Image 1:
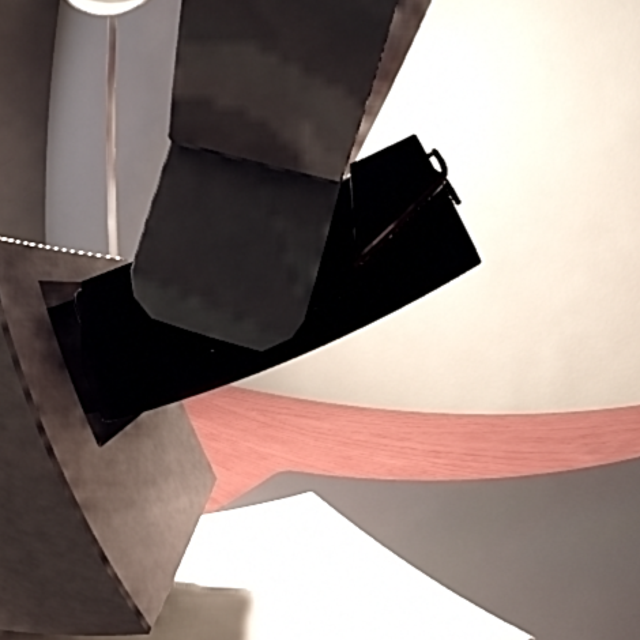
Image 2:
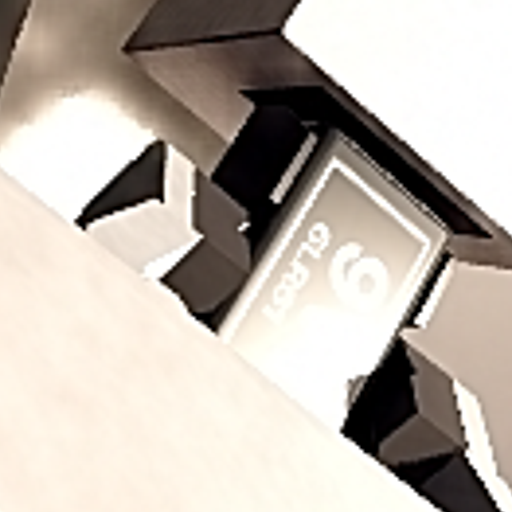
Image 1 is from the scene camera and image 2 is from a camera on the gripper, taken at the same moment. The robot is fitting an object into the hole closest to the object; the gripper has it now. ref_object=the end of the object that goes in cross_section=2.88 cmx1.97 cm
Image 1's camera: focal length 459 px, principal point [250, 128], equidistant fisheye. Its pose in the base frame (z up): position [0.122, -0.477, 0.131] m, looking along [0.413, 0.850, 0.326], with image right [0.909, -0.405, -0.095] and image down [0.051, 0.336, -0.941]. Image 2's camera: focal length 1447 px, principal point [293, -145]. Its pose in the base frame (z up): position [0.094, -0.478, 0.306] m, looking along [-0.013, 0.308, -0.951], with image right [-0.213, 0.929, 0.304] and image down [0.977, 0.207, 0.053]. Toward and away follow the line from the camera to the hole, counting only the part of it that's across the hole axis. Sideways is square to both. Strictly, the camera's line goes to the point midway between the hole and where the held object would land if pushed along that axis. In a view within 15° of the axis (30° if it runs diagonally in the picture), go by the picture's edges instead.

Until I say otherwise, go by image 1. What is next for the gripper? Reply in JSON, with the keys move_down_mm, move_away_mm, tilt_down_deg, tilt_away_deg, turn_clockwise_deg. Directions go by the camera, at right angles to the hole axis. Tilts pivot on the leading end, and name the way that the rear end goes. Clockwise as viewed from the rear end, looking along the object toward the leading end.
{"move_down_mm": -0.3, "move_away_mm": -0.4, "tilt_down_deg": 1, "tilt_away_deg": 0, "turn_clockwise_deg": -2}
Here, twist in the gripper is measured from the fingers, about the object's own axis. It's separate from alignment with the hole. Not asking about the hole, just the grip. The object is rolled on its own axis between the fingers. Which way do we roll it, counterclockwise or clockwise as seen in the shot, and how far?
Counterclockwise, 1.7°
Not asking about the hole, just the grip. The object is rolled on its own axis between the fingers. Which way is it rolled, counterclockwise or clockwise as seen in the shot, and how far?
Clockwise, 1.7°
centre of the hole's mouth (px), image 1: [112, 349]
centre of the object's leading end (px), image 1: [116, 350]
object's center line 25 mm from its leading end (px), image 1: [256, 297]
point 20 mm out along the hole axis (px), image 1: [223, 312]
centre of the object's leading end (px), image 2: [361, 167]
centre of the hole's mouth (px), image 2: [362, 162]
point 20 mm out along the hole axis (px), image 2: [285, 287]
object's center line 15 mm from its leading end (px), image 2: [305, 260]
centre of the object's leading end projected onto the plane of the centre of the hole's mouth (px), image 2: [363, 164]
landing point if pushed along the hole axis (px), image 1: [113, 350]
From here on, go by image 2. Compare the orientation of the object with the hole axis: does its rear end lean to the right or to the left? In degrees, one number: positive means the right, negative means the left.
+0.6
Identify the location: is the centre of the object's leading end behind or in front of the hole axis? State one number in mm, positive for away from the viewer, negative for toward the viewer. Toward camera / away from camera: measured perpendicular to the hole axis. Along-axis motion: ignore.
0
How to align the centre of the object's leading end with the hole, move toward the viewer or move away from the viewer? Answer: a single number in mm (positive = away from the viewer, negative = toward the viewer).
0
